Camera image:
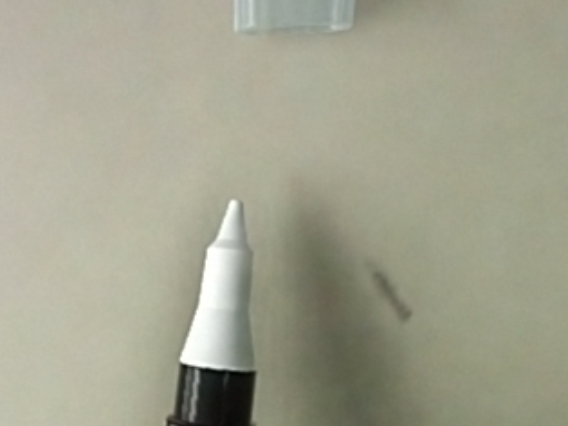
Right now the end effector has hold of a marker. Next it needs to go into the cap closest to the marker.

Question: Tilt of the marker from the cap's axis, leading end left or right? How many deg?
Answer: right, 6°
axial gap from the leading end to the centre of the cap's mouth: 15 mm
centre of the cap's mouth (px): (293, 30)
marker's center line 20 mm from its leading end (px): (215, 389)
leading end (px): (237, 197)

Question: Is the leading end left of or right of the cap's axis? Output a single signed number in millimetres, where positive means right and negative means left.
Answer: -5

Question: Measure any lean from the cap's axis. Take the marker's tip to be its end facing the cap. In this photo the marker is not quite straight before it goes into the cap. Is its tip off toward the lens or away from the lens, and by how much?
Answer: Away from the lens, 17°
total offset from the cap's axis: 5 mm
